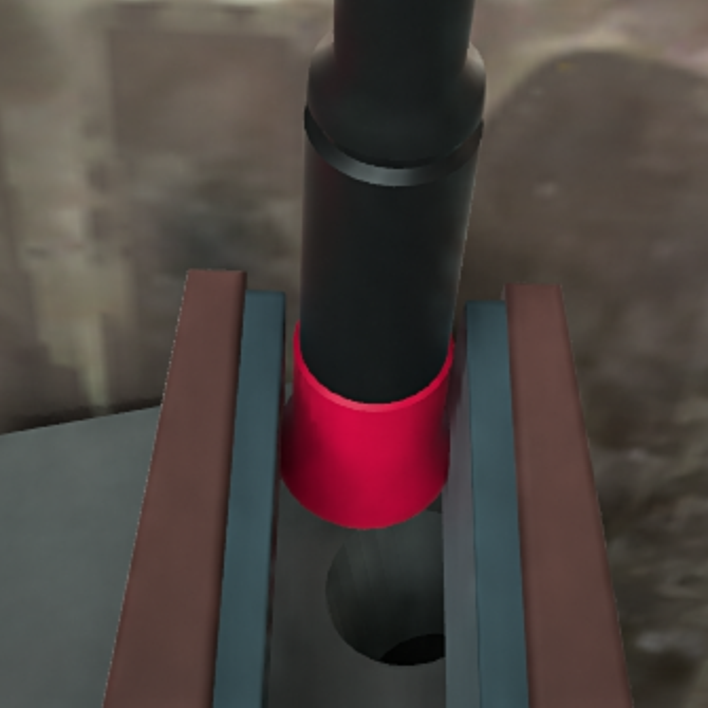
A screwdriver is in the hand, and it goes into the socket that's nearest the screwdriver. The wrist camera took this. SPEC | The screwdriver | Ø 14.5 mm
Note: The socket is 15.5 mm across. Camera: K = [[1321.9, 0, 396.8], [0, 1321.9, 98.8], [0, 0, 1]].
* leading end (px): (363, 452)
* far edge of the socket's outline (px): (394, 512)
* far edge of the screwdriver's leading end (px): (350, 377)
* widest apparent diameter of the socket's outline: 173 px
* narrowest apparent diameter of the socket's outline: 154 px
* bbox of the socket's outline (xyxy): [325, 509, 495, 665]
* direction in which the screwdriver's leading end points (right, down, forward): [-0.06, 0.71, 0.70]
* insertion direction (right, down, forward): [0.12, 0.78, 0.61]
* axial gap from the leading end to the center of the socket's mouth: 19.5 mm
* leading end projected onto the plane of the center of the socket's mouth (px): (392, 585)

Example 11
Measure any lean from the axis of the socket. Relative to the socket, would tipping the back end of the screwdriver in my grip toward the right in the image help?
No

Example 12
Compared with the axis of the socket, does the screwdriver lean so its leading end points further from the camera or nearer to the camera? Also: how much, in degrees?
8° further

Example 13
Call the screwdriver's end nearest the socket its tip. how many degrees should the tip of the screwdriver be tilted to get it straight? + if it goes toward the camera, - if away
+8°
